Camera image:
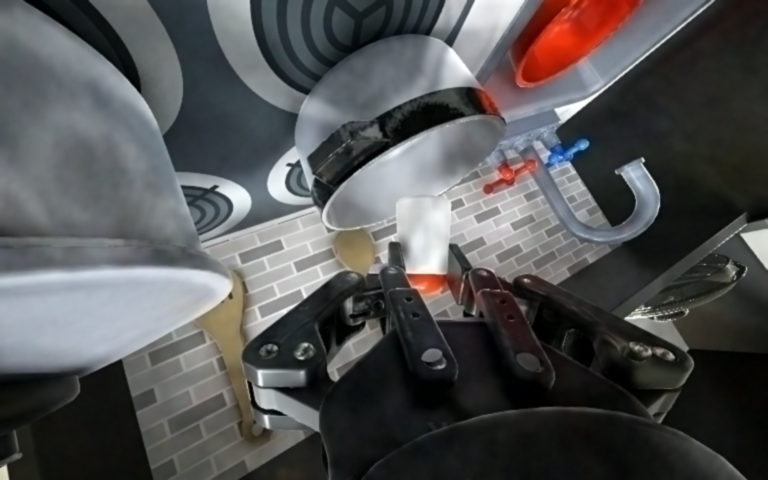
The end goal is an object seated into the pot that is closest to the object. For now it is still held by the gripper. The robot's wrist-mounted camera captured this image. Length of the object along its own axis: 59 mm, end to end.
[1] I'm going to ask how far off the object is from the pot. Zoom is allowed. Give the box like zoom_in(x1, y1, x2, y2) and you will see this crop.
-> zoom_in(250, 50, 570, 370)
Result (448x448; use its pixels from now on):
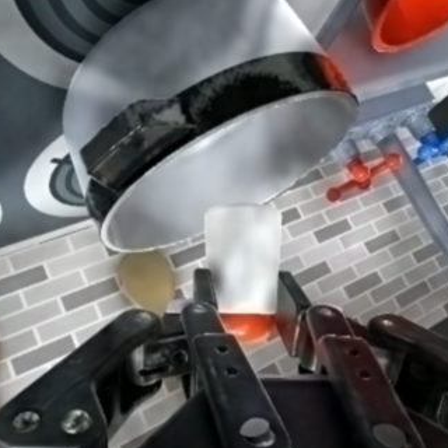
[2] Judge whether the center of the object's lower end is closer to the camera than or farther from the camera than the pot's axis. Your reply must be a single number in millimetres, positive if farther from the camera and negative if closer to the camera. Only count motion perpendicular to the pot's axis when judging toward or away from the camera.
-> -1.0
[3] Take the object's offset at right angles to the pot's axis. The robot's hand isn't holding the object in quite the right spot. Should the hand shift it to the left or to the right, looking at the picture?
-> It should shift it to the left.
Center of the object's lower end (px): (242, 212)
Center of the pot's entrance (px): (228, 190)
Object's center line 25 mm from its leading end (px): (242, 267)
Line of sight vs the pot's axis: 73°
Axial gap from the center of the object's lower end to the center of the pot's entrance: 12.6 mm
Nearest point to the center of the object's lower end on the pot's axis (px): (240, 213)
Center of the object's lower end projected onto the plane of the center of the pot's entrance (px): (230, 188)
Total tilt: 27°
